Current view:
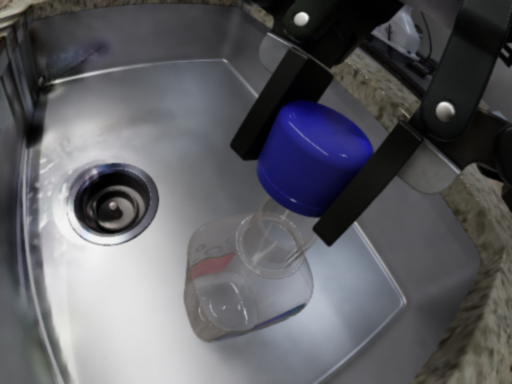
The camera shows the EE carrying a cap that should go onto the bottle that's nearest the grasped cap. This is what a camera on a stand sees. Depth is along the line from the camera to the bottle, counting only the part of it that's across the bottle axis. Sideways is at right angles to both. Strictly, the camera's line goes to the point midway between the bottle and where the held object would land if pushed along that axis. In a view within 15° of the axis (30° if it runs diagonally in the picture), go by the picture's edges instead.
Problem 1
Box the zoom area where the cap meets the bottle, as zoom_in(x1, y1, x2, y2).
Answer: zoom_in(180, 90, 380, 290)
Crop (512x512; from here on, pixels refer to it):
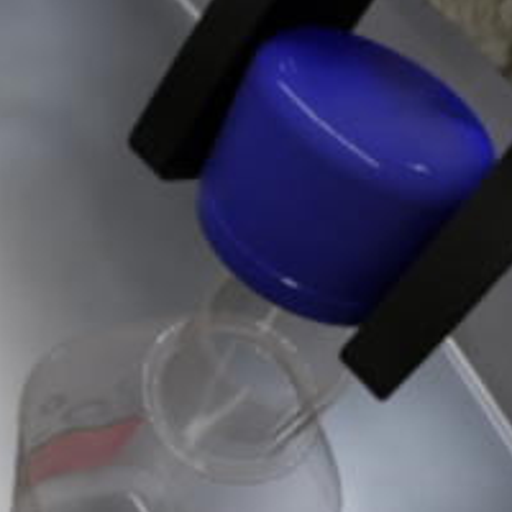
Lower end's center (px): (310, 229)
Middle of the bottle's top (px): (281, 330)
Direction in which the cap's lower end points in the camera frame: [-0.30, 0.65, 0.69]
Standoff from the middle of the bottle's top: 16.2 mm
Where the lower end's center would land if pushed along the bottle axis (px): (265, 297)
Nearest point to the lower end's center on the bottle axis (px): (329, 265)
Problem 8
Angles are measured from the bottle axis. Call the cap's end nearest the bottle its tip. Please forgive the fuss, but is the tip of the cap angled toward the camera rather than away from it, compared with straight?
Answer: Yes
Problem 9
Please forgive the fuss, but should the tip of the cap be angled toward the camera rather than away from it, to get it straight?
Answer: No
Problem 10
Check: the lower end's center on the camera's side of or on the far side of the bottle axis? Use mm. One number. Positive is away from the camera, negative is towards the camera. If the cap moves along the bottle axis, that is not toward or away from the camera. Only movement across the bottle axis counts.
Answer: 3.3
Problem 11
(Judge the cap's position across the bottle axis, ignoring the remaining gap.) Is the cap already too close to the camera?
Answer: No
